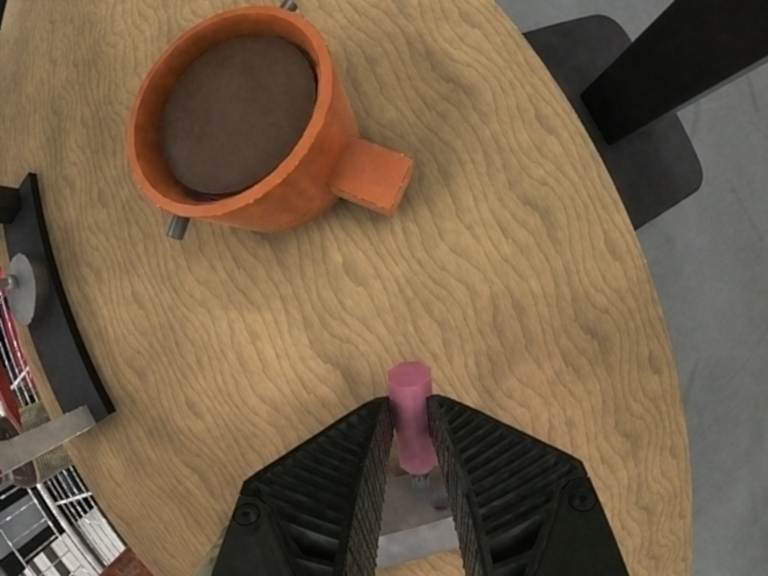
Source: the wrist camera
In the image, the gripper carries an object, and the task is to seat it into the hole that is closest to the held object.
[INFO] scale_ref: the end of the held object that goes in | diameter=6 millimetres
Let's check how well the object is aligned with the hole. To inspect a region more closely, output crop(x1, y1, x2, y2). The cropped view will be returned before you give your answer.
crop(370, 430, 480, 540)
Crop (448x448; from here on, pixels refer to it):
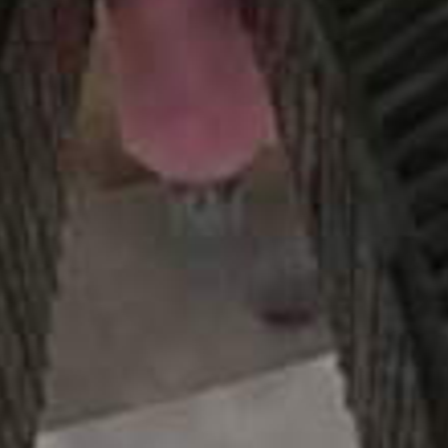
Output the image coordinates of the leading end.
(210, 243)
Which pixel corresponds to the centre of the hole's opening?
(288, 290)
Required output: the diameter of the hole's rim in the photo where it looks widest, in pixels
92 px
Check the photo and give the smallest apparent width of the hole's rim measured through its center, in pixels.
76 px
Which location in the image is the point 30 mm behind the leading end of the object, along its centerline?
(187, 30)
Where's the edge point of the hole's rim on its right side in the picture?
(334, 286)
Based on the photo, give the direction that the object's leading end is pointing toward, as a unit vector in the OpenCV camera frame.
[0.13, 0.91, 0.38]
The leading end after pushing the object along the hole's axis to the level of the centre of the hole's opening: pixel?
(210, 248)
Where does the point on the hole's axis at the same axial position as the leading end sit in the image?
(288, 284)
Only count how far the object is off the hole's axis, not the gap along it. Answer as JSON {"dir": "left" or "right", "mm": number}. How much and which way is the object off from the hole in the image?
{"dir": "left", "mm": 7}
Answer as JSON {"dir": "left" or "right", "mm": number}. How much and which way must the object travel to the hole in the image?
{"dir": "right", "mm": 7}
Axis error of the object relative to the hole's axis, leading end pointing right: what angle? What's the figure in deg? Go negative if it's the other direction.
0.9
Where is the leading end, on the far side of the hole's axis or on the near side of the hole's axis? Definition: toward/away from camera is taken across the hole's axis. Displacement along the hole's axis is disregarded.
Far side
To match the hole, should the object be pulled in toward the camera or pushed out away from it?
Pulled in
